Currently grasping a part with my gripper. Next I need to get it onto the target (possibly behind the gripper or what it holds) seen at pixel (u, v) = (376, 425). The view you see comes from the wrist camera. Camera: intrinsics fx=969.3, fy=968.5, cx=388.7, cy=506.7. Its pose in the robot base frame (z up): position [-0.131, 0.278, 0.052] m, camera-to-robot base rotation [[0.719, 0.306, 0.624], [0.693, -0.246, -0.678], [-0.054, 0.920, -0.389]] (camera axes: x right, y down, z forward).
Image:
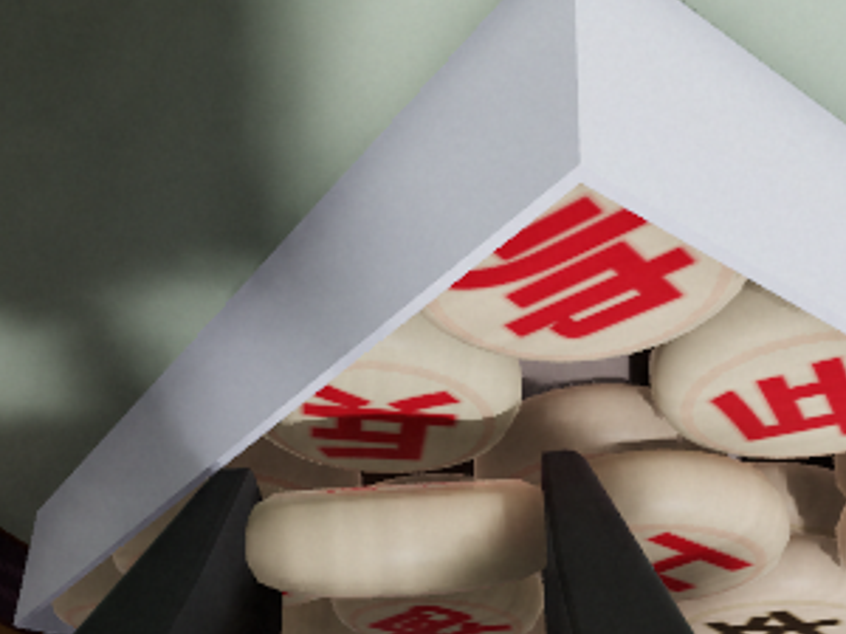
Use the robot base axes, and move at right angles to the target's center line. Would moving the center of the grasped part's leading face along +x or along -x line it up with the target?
+x
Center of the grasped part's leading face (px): x=397, y=486
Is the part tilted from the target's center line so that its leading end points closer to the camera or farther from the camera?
Closer
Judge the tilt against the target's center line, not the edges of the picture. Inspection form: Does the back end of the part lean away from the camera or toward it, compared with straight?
The back end leans 25.0° away from the camera.
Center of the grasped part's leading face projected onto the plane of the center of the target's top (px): x=402, y=403
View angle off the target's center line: 62.4 degrees
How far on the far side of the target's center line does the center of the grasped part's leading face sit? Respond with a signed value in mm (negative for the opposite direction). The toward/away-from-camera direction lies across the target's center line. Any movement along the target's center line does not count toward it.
-4.5
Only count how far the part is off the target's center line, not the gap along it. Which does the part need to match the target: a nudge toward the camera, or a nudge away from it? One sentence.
It needs a nudge away from the camera.
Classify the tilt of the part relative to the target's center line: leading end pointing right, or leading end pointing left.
Left
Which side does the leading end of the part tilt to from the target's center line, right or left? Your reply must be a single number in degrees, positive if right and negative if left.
-6.6
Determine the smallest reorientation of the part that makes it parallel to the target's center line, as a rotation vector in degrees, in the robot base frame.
[-14, -22, 0]
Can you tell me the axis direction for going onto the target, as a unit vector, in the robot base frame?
[0.00, 0.00, -1.00]
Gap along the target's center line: 8.1 mm
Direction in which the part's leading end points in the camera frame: [-0.06, -1.00, -0.04]
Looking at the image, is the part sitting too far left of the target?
No
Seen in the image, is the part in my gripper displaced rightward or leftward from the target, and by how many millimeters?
Rightward, 2.2 mm
